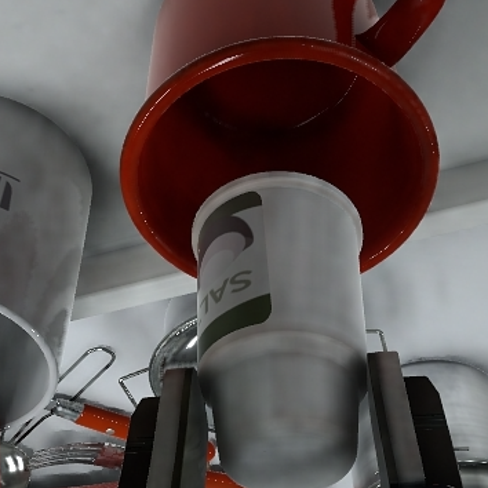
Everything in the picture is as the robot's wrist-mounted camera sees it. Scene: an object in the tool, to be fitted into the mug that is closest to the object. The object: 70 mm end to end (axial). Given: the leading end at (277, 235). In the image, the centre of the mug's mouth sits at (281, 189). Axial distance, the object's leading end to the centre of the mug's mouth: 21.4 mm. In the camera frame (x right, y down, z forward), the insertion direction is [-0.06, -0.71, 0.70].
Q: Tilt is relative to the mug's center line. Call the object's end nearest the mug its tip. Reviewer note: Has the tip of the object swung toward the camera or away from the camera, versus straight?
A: The tip has swung 2° toward the camera.

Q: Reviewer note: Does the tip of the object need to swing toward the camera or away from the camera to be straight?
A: The tip needs to swing 2° away from the camera.

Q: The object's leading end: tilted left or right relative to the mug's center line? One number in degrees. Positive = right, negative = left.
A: 2

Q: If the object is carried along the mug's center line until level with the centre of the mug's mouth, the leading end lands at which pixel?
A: (272, 185)

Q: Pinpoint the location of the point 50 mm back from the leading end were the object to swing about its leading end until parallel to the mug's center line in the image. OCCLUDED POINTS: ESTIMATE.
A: (290, 385)

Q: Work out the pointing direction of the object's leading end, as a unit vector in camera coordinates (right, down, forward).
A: [-0.04, -0.74, 0.67]

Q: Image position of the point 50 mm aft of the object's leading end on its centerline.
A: (285, 391)

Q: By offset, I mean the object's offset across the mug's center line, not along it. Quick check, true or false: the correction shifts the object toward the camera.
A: False

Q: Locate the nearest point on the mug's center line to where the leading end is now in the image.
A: (286, 239)
